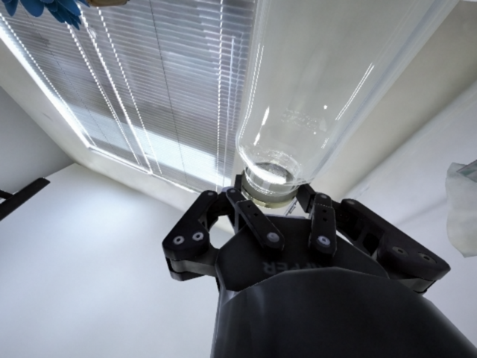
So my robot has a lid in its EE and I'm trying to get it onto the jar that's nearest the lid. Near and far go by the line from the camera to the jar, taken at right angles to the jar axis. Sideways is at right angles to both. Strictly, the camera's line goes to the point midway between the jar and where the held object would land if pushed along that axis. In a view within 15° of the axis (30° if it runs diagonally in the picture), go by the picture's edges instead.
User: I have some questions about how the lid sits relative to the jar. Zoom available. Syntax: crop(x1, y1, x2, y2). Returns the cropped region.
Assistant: crop(220, 140, 320, 240)
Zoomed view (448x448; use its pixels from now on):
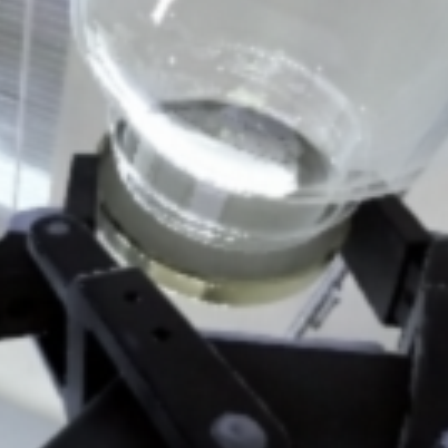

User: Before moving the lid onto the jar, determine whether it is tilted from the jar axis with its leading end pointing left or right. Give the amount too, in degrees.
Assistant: Left, 3.8 degrees

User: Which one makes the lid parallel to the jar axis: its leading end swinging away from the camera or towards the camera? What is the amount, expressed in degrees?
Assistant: Towards, 0.2 degrees

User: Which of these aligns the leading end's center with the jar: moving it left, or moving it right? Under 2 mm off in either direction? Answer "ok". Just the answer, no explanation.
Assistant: ok

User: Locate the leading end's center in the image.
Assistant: (220, 177)

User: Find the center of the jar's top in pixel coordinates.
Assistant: (225, 160)

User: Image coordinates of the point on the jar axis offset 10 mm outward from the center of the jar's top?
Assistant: (214, 186)

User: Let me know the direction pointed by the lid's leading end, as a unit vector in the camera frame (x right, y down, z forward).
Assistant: [0.07, -0.70, -0.71]

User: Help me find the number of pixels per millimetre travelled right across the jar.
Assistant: 4.1

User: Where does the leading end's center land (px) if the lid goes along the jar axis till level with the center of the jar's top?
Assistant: (227, 161)

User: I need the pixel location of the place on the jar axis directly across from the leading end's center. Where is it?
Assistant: (218, 176)
